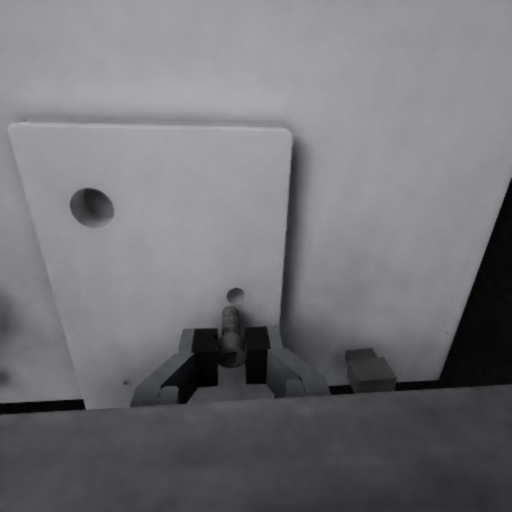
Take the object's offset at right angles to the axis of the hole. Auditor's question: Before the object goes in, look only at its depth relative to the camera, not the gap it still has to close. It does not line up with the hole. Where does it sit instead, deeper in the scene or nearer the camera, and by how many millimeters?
Deeper in the scene, 7.6 mm
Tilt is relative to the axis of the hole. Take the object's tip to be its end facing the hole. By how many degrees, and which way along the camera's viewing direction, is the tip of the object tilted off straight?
6° toward the camera
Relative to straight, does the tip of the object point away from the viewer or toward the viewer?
toward
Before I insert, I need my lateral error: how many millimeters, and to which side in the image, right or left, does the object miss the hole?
3.0 mm, left
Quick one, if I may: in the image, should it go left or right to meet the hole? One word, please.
right
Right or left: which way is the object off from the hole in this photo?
It's off to the left.
